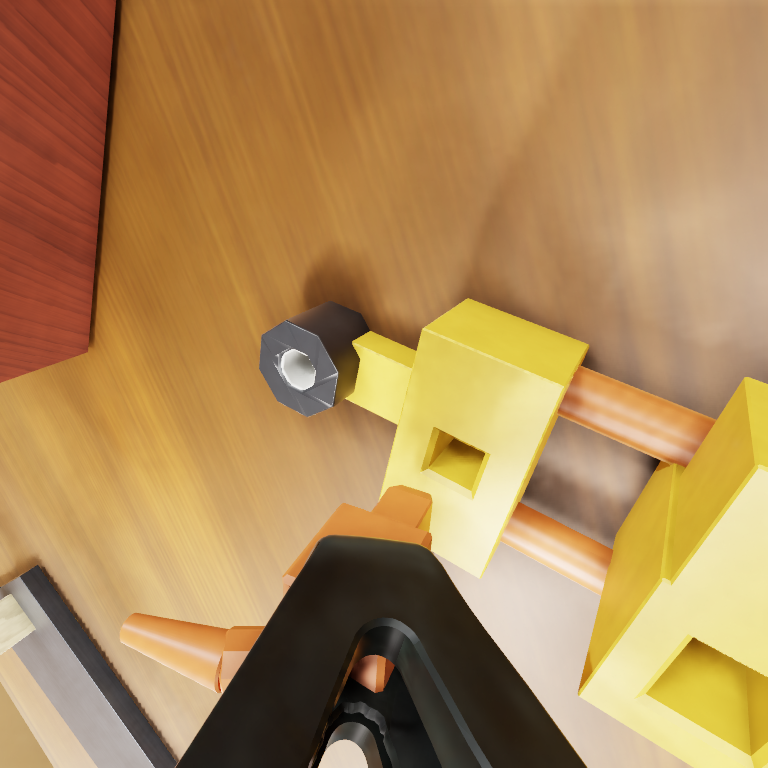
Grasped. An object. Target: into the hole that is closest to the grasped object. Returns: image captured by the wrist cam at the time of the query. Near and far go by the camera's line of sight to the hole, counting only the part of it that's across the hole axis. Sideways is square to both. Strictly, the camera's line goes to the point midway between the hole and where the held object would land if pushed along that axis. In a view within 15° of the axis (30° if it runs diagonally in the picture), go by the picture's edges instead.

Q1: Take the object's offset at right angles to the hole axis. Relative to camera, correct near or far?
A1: Near
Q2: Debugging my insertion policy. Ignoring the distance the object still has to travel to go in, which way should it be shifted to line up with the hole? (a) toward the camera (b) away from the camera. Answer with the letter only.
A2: a
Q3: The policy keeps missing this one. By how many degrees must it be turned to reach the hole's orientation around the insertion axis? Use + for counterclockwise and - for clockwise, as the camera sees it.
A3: -9°
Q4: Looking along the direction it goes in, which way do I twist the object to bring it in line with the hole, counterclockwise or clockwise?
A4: Twist it 9° clockwise.
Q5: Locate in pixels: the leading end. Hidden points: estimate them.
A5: [415, 501]
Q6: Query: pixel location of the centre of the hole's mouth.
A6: [453, 463]
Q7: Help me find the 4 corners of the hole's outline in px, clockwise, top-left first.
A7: [435, 430], [486, 455], [470, 496], [423, 471]
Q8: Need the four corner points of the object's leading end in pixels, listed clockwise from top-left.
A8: [398, 480], [435, 491], [431, 522], [396, 510]
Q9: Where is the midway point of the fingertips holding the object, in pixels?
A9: [357, 593]
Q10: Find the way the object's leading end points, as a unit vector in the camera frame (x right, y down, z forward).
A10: [0.41, -0.41, 0.82]
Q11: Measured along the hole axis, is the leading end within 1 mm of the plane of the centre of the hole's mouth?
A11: no
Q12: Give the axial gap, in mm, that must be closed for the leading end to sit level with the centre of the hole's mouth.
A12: 6.1 mm
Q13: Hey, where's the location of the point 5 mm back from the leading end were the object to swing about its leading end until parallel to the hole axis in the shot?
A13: [401, 517]
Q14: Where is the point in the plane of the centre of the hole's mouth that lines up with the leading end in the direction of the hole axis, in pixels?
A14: [429, 483]
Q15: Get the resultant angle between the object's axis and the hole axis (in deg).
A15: 5 deg
